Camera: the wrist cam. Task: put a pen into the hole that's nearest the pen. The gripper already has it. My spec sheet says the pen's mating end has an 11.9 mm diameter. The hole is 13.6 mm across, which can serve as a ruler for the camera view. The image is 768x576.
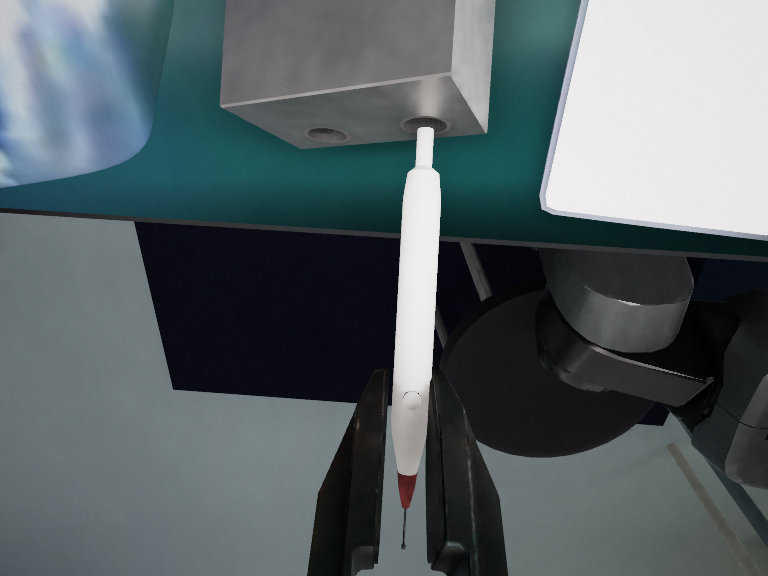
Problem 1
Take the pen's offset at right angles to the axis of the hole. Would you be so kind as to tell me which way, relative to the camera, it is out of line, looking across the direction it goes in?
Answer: Away from the camera
